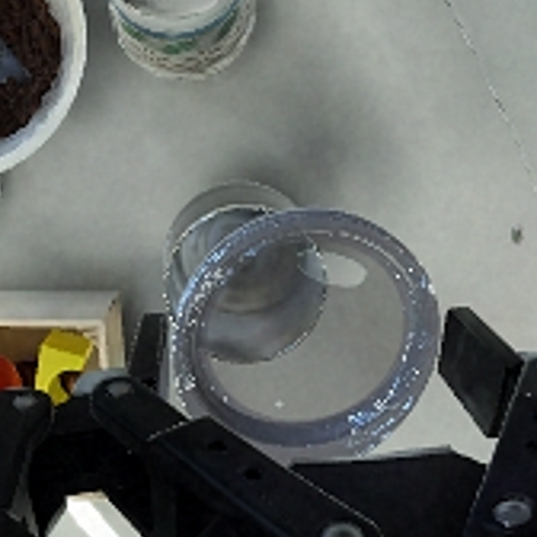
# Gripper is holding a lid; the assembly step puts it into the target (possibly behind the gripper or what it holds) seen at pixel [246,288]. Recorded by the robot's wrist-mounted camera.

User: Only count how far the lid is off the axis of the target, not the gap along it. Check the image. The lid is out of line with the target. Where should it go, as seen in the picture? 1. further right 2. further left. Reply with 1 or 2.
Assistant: 2
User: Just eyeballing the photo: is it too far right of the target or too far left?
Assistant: It's too far right.
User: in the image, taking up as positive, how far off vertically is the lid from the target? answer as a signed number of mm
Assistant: +18.0 mm
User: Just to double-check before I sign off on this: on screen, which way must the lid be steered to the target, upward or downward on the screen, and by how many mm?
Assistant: Downward, 18.0 mm
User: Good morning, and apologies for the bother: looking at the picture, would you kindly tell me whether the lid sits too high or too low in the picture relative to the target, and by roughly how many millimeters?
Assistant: Too high, by 18.0 mm
